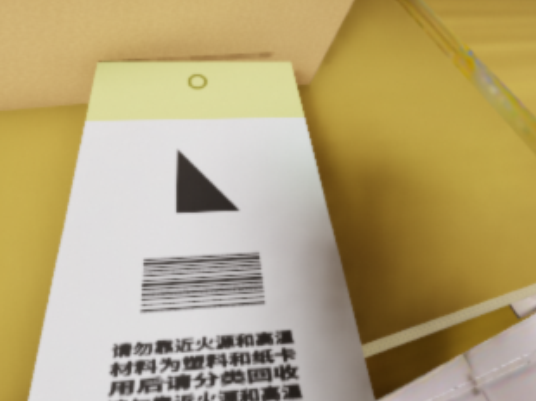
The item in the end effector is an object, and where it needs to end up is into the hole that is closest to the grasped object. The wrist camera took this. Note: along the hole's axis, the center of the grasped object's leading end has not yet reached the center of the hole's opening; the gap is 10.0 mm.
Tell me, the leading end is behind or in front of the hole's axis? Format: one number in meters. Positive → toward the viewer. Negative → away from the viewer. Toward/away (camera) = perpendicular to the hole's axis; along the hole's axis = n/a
0.0092
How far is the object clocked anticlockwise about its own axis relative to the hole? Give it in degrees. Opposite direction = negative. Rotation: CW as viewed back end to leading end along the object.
9
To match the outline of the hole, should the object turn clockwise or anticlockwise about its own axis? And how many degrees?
clockwise, 9 deg
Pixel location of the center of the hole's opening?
[192, 58]
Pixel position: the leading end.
[196, 62]
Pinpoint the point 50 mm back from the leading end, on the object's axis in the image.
[200, 190]
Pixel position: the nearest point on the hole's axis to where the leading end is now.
[198, 77]
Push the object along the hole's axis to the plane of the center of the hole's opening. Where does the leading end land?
[190, 44]
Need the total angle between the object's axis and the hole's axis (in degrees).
13 deg
